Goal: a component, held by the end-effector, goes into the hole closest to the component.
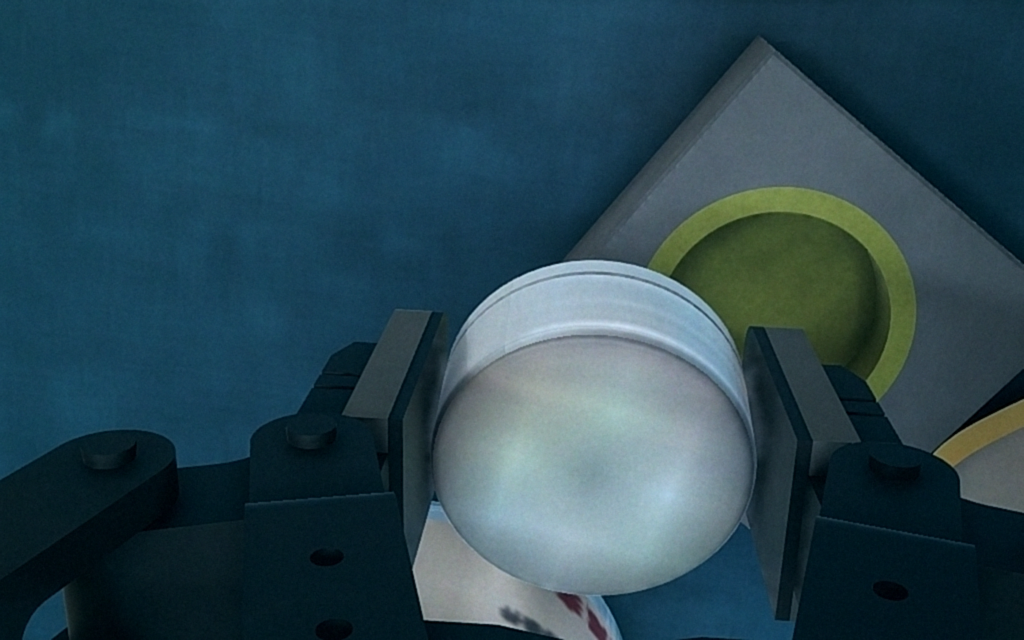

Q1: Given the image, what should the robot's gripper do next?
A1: Swing the component's back end 2 degrees right and 8 degrees to the near side, pivoting on its leading end. Shift the component 29.4 mm right and 16.7 mm to the far side. Then slide it straight in.
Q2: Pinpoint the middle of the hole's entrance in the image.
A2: x=773, y=322
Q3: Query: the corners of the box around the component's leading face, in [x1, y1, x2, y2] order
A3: [445, 259, 743, 512]
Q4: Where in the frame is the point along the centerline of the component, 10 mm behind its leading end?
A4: x=592, y=435
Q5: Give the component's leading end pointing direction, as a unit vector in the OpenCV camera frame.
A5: [0.07, -0.48, 0.87]
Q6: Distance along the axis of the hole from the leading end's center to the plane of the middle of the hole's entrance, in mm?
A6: 53.6 mm
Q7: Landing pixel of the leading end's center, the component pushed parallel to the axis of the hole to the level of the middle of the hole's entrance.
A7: x=595, y=270
